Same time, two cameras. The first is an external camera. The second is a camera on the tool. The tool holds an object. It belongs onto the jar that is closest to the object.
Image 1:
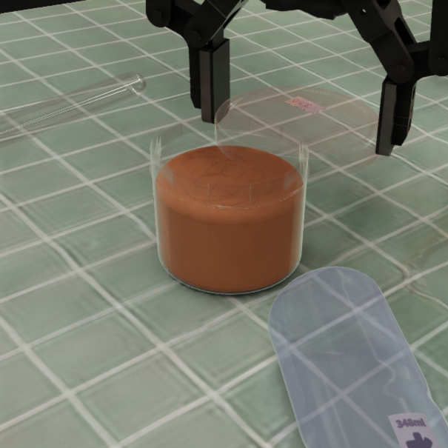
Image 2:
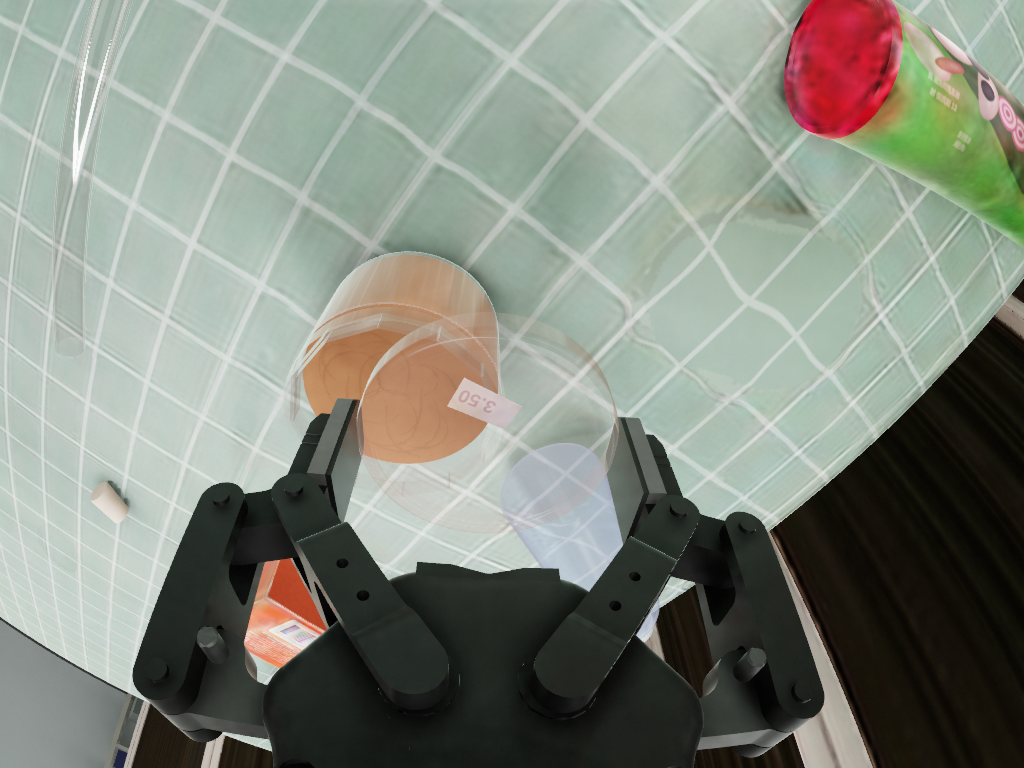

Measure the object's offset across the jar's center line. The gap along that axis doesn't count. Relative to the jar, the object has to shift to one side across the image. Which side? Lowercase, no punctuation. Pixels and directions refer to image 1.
left
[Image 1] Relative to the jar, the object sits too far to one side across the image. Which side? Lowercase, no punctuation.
right
